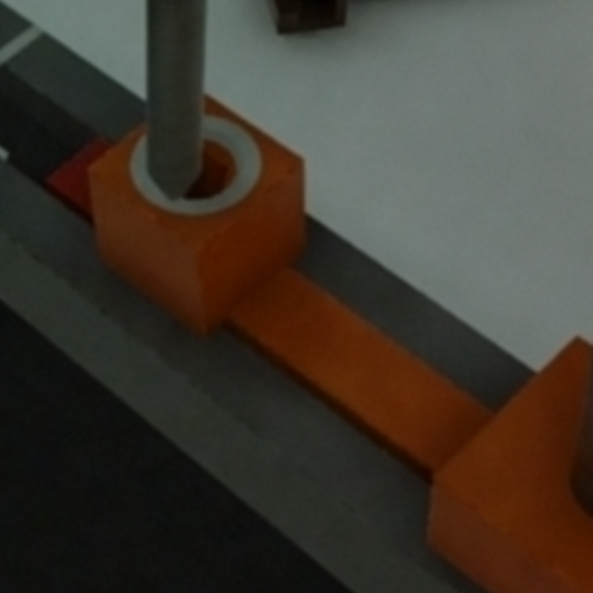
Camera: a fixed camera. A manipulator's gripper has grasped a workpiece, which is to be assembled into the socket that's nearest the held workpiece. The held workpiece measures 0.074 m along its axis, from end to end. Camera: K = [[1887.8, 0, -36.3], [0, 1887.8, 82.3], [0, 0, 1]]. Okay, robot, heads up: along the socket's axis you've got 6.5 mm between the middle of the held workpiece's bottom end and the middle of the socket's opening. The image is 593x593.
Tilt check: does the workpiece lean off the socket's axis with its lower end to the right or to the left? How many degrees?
Left, 3.7°
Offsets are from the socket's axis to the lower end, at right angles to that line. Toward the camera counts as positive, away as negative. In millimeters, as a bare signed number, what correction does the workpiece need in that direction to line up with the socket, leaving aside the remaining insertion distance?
-9.7
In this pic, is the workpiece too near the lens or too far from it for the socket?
Too near
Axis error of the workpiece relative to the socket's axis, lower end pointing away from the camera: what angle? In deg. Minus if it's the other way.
+0.9
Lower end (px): (173, 194)
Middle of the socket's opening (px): (195, 163)
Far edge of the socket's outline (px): (192, 130)
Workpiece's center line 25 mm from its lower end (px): (176, 38)
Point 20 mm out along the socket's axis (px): (186, 44)
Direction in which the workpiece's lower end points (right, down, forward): [0.07, 0.67, 0.74]
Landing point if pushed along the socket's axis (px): (176, 231)
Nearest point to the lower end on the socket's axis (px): (192, 126)
